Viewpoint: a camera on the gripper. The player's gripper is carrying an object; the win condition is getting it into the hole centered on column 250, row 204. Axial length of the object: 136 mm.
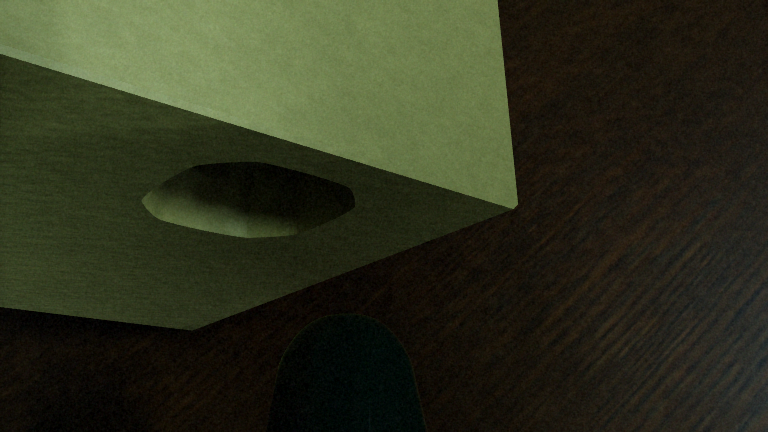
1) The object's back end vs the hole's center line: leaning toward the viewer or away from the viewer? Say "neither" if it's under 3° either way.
neither

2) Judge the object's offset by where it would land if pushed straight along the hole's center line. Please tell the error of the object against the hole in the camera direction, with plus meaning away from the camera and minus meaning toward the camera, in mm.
+11.1 mm

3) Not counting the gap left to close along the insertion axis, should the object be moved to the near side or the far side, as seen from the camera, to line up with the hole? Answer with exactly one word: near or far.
near

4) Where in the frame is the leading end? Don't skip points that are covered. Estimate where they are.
(344, 316)

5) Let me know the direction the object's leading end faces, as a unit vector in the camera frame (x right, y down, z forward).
[-0.03, -0.94, 0.33]

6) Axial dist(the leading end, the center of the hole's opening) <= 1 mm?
No

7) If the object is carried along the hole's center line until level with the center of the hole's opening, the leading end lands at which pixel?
(342, 236)

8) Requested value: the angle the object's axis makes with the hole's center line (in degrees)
1°
